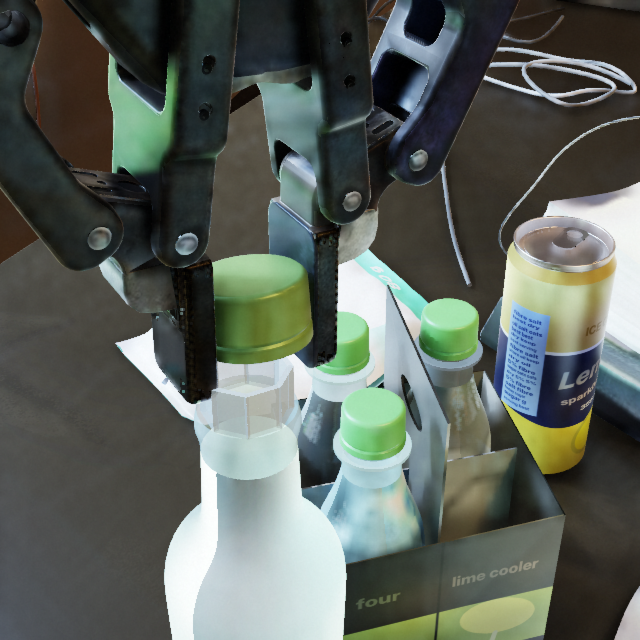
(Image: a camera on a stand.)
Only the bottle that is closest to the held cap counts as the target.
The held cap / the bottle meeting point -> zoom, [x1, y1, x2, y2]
[150, 230, 360, 440]
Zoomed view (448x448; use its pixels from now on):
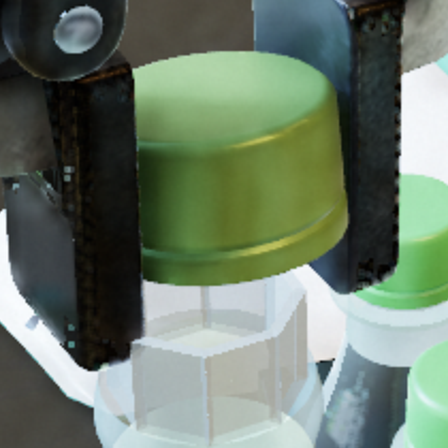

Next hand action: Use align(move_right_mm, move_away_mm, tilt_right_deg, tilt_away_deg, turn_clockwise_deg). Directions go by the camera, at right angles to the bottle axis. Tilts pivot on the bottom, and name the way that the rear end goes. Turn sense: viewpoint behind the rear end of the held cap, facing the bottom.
align(-2.5, -4.0, 4, -10, 0)
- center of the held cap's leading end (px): [223, 230]
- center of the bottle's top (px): [203, 293]
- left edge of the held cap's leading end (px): [97, 243]
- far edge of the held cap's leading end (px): [222, 179]
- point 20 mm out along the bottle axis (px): [195, 140]
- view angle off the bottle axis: 53.3°
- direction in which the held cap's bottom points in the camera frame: [0.08, 0.91, 0.41]
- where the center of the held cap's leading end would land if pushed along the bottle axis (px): [225, 270]
